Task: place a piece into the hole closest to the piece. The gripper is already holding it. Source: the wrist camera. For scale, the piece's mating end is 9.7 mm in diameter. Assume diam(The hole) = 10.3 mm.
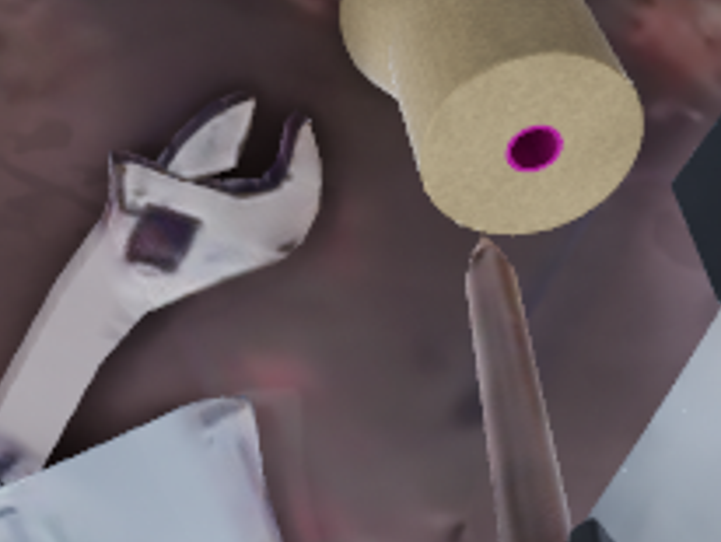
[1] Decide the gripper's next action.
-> Tilt the piece's tail end 2° right and 21° away from the camera, pivoting on its leading end. Shift the piece 16.7 mm right and 10.0 mm towards the camera. Then guide it straight in.

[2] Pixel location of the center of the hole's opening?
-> [534, 149]

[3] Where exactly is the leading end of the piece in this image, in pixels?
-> [483, 237]

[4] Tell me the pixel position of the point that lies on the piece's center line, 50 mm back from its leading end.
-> [503, 349]

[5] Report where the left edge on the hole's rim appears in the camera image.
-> [511, 157]

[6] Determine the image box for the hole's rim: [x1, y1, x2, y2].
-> [510, 129, 557, 168]

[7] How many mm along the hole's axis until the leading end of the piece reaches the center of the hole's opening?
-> 9.6 mm

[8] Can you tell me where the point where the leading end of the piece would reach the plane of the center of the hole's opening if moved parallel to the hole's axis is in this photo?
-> [473, 209]

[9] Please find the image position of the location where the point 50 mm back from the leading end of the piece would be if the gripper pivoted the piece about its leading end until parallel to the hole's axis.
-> [542, 415]

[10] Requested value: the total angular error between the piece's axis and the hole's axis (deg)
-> 21°
